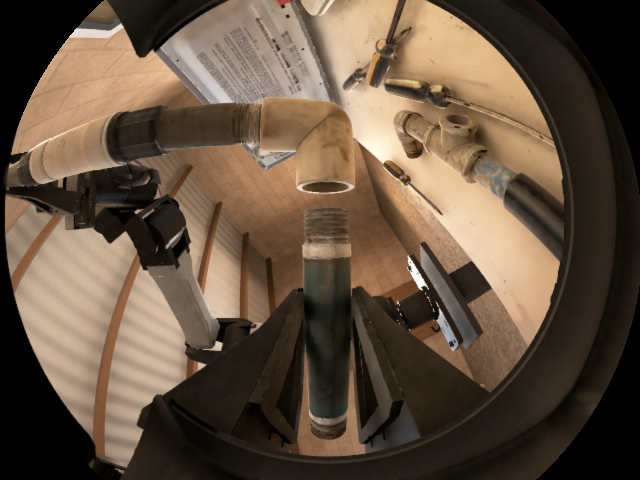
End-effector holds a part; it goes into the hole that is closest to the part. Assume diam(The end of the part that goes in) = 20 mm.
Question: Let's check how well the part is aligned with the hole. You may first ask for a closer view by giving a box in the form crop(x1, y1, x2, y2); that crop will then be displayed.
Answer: crop(190, 110, 420, 340)
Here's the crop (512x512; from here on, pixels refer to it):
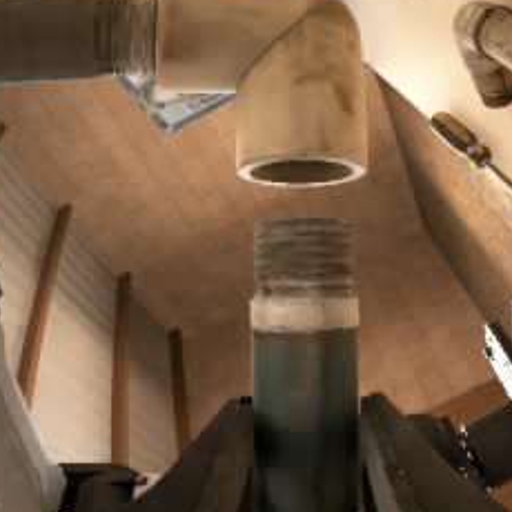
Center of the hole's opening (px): [301, 173]
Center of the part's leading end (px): [302, 225]
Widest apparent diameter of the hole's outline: 101 px
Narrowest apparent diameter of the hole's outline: 23 px
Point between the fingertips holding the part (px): [307, 419]
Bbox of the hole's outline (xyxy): [250, 160, 352, 183]
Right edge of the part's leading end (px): [353, 224]
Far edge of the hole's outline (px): [302, 183]
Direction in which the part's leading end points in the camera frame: [-0.02, -1.00, 0.01]
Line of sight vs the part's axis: 82°
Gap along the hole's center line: 11.4 mm
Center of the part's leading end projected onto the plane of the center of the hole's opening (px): [302, 169]
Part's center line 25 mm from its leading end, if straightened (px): [304, 351]
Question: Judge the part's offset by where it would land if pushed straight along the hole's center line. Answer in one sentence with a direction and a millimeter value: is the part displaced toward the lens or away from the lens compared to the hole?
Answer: It is displaced 3.6 mm toward the lens.
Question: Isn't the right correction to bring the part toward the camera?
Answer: No
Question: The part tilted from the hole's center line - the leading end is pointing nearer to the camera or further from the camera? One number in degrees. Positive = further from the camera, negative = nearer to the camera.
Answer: 1
